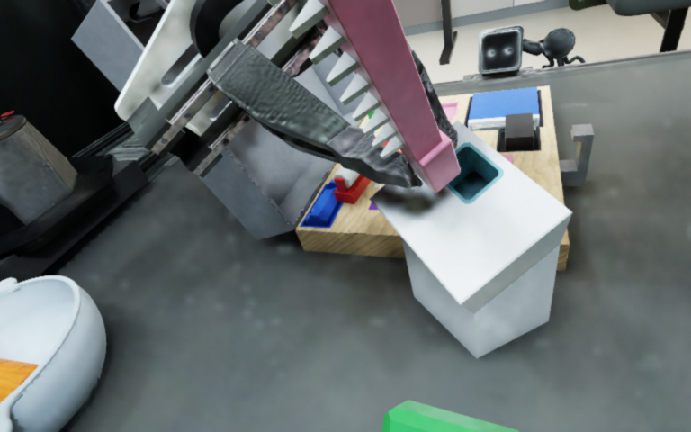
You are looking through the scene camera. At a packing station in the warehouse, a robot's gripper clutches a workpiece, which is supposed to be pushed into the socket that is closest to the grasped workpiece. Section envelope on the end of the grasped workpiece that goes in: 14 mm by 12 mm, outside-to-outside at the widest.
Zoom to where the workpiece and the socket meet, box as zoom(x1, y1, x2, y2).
zoom(350, 80, 510, 240)
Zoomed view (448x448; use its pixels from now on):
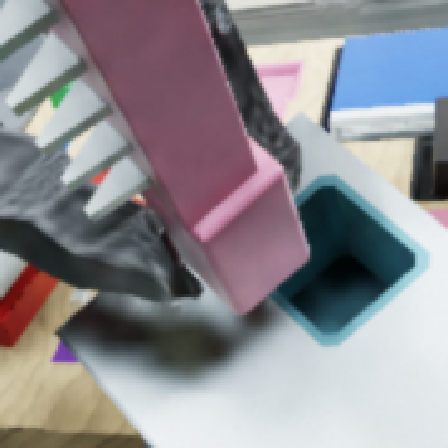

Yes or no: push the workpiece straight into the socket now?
No. Shift the workpiece 10 mm to the right. Then slide it straight in.

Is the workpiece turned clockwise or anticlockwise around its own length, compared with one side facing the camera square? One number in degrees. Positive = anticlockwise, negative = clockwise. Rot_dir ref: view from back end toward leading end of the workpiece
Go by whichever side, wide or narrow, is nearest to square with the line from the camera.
18

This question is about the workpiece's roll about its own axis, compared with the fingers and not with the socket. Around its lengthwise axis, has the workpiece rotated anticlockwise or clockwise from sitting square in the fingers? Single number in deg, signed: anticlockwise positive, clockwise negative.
-5
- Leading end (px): (241, 254)
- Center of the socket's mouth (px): (328, 258)
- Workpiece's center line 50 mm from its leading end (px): (136, 24)
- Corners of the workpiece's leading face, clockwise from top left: (172, 251), (242, 190), (315, 258), (241, 321)
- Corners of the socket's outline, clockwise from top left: (241, 256), (327, 180), (422, 259), (329, 340)
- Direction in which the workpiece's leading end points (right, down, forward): [0.40, 0.29, 0.87]
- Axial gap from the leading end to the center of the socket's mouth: 12 mm
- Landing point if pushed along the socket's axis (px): (258, 288)
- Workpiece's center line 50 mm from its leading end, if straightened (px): (128, 20)
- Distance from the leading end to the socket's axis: 10 mm
